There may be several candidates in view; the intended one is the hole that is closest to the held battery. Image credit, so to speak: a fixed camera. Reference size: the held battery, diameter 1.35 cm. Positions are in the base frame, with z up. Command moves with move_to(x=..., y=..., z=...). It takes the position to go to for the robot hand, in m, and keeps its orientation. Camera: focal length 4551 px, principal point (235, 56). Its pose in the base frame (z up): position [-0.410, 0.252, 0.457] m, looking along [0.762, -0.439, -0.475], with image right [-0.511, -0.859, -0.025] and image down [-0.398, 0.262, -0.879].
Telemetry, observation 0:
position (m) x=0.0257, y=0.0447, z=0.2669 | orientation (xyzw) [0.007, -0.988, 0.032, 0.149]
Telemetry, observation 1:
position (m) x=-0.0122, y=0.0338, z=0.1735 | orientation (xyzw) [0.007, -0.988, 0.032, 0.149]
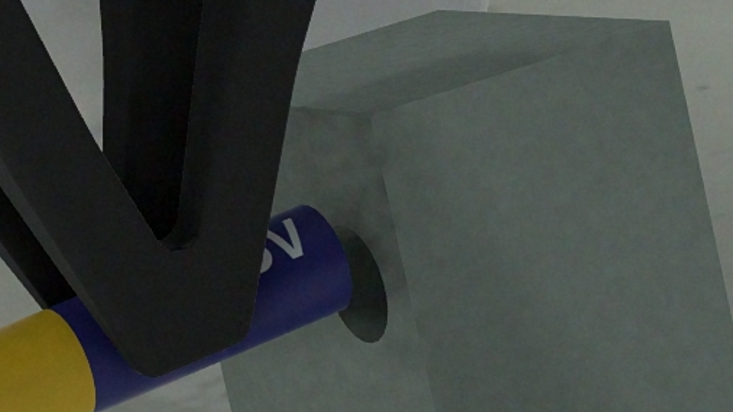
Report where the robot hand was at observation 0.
x=0.0257, y=0.0447, z=0.2669
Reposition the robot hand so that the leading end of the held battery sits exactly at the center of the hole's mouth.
move_to(x=-0.0129, y=0.0297, z=0.1687)
